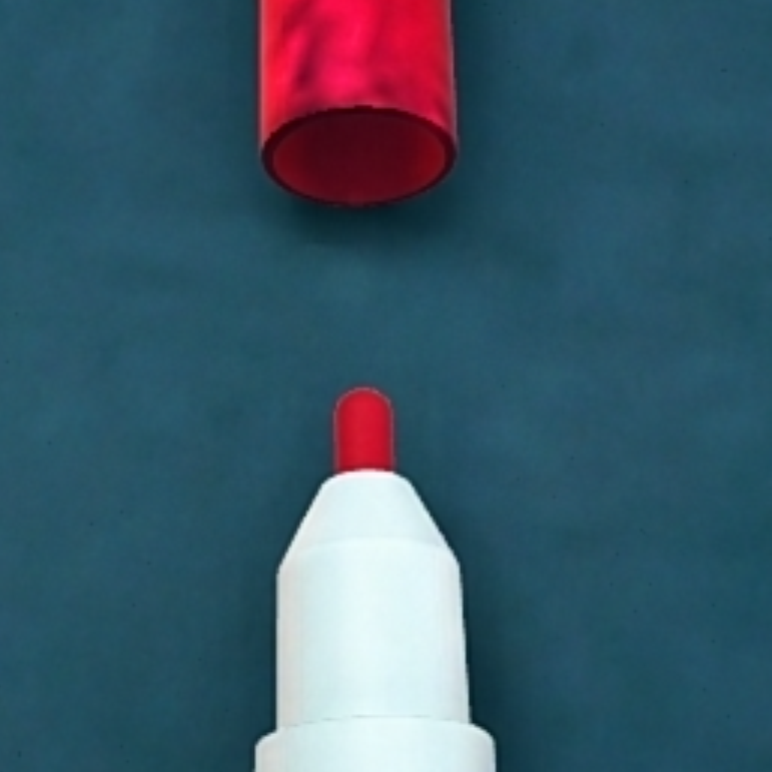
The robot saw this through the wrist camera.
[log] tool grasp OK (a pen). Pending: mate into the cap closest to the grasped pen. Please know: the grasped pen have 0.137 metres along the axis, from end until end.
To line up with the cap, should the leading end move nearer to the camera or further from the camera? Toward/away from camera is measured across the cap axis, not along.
Further

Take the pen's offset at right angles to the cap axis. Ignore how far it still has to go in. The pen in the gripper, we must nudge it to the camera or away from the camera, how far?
Away from the camera, 4.2 mm.

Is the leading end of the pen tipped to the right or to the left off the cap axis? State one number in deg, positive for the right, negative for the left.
0

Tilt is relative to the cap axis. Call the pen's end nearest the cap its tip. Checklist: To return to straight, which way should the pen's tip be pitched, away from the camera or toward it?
The tip should be pitched 5° toward the camera.

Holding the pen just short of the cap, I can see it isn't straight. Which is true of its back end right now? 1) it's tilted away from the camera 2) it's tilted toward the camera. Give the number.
2
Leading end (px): (362, 394)
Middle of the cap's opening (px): (359, 160)
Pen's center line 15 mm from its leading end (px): (369, 602)
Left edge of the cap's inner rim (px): (273, 163)
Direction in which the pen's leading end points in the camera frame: [-0.03, -0.85, 0.53]
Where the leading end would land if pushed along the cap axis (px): (356, 132)
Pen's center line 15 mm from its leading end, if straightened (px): (368, 608)
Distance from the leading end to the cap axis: 4.2 mm
